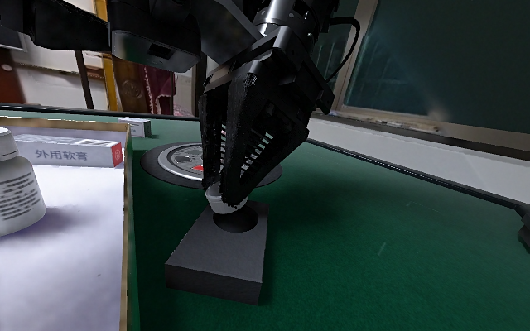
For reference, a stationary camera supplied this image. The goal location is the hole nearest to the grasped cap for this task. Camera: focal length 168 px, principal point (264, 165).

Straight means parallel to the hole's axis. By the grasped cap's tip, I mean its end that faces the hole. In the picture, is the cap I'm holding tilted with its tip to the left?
No
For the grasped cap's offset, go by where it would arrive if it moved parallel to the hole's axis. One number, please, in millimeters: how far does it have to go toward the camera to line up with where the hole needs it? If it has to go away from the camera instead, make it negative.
+8.0 mm
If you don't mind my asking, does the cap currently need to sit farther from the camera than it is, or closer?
closer
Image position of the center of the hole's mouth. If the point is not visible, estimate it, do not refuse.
(236, 216)
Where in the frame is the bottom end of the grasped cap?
(230, 202)
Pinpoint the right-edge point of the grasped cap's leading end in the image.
(248, 197)
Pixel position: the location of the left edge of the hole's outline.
(213, 214)
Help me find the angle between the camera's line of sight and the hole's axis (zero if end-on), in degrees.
52°
